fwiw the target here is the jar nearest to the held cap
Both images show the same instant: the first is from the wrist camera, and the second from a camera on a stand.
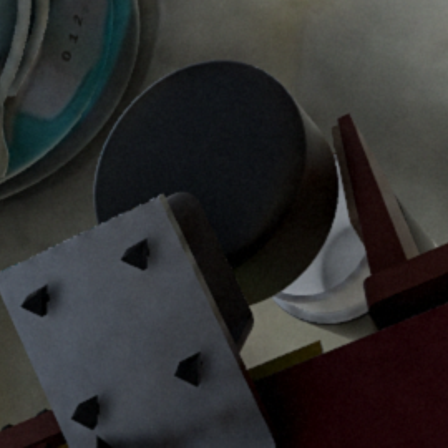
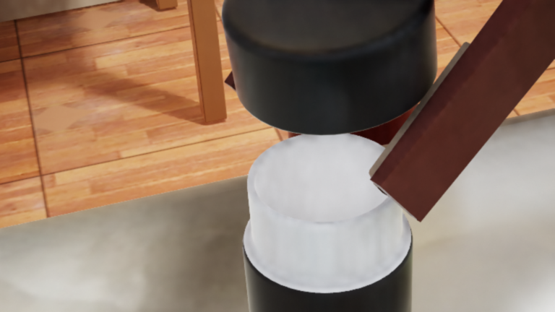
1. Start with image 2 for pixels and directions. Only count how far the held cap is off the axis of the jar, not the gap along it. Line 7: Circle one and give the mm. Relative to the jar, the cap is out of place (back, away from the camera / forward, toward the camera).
Forward, toward the camera, 3 mm
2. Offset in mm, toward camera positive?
3 mm
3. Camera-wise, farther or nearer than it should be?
Nearer
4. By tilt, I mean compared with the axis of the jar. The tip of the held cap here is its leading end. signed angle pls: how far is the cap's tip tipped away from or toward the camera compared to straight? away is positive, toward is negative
+3.6°
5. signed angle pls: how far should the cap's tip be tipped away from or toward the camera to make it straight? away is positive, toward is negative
-3.6°
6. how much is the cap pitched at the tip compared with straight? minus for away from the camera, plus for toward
-3.6°
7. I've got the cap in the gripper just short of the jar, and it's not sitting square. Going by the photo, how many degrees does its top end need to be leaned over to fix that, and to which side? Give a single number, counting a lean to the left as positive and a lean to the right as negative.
-4.2°
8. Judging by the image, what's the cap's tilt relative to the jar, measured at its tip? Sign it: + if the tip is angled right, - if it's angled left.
4.2°
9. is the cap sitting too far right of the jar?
yes
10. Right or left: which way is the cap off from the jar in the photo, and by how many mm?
Right, 4 mm
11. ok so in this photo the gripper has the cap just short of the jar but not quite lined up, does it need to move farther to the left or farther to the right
farther to the left
